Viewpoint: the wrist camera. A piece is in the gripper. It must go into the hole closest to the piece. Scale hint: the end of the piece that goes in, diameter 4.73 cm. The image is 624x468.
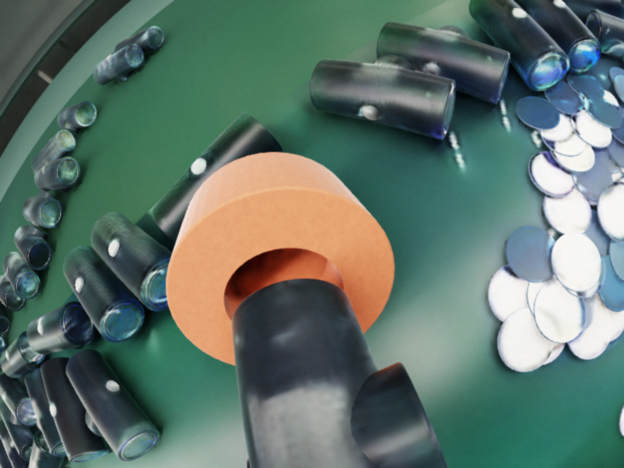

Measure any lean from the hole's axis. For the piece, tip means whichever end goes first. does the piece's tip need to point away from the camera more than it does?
yes
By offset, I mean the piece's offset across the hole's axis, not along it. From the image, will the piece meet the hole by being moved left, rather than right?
Yes
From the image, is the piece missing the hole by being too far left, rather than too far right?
No
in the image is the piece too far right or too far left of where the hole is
too far right
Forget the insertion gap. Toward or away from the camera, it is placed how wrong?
Too much toward the camera
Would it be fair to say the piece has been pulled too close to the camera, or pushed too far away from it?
pulled
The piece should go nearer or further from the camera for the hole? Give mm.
Further, 2.5 mm.
